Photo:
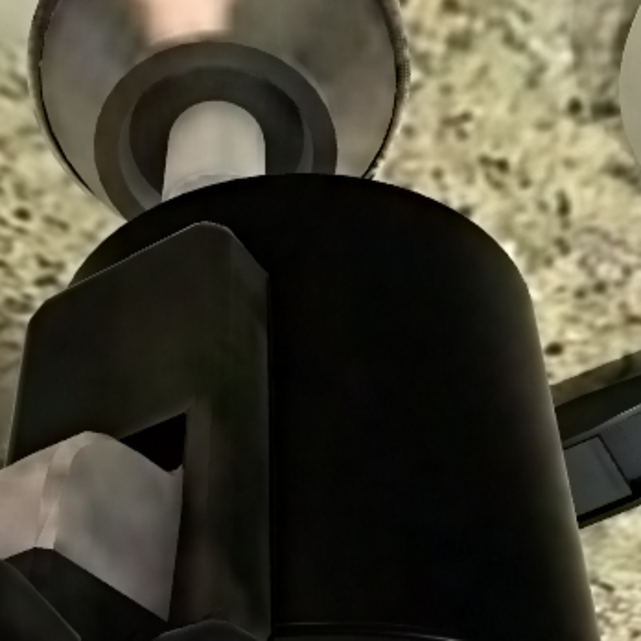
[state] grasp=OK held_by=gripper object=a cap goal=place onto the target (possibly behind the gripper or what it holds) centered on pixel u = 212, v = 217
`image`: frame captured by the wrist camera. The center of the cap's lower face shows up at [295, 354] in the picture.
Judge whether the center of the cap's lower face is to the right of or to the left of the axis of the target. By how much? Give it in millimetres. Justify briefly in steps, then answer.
Leading end at [295, 354], target at [212, 217]
Gap along the axis ≈ 16.6 mm
Pushed straight on, it lands at [292, 266]
Its miss has a component of 79.6 px to the right
Scale that way ≈ 8.59 px/mm
Offset = 79.6 / 8.59 = 9.3 mm
Answer: 9.3 mm right

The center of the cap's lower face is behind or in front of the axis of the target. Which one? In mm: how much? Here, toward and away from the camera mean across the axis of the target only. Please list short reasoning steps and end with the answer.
Leading end at [295, 354], target at [212, 217]
Gap along the axis ≈ 16.6 mm
Pushed straight on, it lands at [292, 266]
Its miss has a component of 47.6 px away from the viewer
Scale that way ≈ 7.19 px/mm
Offset = 47.6 / 7.19 = 6.6 mm
Answer: 6.6 mm behind

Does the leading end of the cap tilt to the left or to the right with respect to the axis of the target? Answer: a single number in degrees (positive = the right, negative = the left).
-1

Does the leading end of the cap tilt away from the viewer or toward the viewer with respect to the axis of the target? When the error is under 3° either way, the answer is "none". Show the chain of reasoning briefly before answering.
Leading end at [295, 354]
30 mm back along its center line: [305, 598]
If it were straight, that would be at [303, 565]
The difference has a component of 36.9 px away from the viewer
At about 7.2 px/mm, that's 36.9 / 7.2 = 5.1 mm
Its rear end leans asin(5.1 / 30) = 10° that way, so its leading end points toward the viewer
Answer: Toward
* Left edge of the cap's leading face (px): [56, 355]
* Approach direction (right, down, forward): [-0.02, -0.66, 0.75]
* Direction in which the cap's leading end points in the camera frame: [-0.03, -0.78, 0.63]
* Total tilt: 10°
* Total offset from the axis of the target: 11.4 mm
